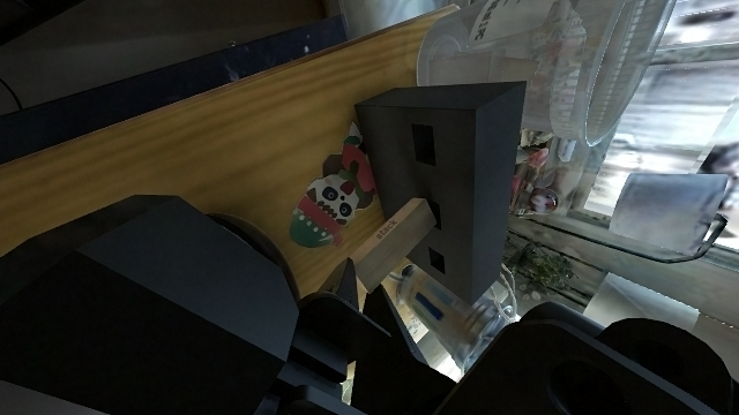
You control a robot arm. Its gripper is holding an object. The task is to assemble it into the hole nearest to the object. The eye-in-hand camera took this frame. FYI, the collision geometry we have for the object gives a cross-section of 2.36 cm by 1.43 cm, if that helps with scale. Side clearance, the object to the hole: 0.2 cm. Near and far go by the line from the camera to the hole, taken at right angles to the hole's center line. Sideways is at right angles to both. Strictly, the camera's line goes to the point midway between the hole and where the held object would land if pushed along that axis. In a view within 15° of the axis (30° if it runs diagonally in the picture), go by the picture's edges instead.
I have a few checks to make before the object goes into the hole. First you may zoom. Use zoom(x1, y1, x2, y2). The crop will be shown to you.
zoom(310, 140, 480, 310)
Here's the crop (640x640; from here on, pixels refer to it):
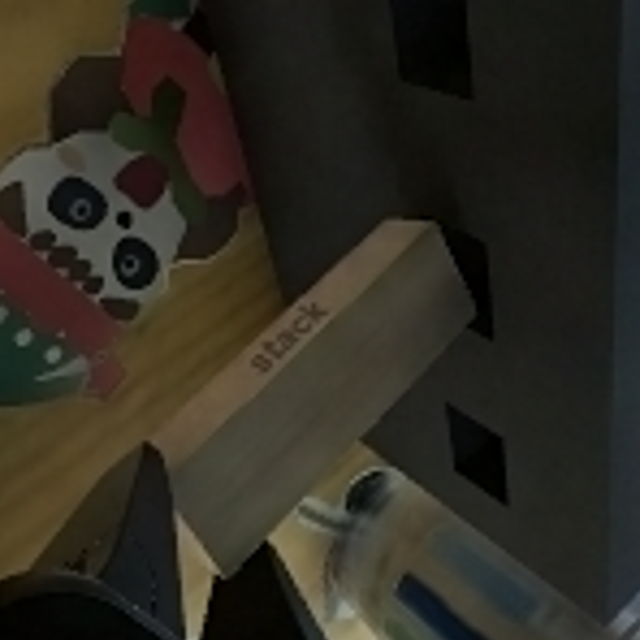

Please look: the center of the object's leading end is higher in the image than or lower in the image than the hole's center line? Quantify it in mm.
5.2 mm higher

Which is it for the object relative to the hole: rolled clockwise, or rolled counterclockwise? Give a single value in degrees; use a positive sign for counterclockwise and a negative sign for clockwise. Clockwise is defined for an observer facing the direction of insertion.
17

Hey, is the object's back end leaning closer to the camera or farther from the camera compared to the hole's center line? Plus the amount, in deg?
1° closer

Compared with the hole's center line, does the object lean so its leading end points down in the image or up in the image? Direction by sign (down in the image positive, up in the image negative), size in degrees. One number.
-7

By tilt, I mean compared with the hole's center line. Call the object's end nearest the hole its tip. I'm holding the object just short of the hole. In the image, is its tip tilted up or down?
Up

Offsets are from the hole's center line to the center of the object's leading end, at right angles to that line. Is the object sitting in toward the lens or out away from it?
in

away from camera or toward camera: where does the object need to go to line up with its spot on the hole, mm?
away from camera, 6.4 mm
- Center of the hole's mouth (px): [457, 278]
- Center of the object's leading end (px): [432, 265]
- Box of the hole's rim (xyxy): [418, 212, 494, 342]
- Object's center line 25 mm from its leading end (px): [355, 340]
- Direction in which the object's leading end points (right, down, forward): [0.70, -0.59, 0.40]
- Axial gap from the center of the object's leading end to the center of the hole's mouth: 6.9 mm
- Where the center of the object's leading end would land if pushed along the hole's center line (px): [455, 248]
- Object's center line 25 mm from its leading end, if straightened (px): [344, 329]
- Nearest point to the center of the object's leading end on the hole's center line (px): [435, 294]
